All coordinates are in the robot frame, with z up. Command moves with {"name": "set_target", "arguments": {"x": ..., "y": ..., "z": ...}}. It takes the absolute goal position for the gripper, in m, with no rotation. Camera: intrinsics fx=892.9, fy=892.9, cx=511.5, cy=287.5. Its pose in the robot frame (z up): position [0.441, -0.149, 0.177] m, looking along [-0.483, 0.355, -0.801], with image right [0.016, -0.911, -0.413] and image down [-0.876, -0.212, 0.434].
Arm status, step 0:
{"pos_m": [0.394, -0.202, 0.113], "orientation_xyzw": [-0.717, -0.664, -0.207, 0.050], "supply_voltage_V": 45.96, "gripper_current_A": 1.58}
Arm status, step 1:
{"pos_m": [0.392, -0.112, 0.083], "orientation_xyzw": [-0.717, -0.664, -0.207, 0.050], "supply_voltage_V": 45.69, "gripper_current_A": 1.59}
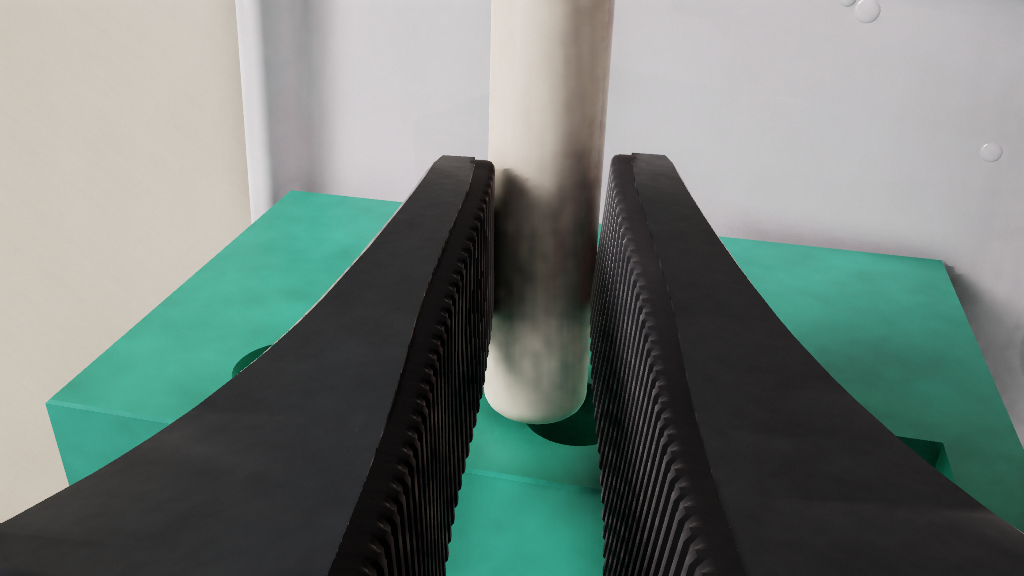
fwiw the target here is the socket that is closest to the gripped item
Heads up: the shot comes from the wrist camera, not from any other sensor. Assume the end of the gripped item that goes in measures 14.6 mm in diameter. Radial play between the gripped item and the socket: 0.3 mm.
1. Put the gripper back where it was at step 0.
{"name": "set_target", "arguments": {"x": 0.394, "y": -0.202, "z": 0.113}}

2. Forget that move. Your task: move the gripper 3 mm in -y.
{"name": "set_target", "arguments": {"x": 0.392, "y": -0.115, "z": 0.083}}

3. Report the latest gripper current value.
1.59 A
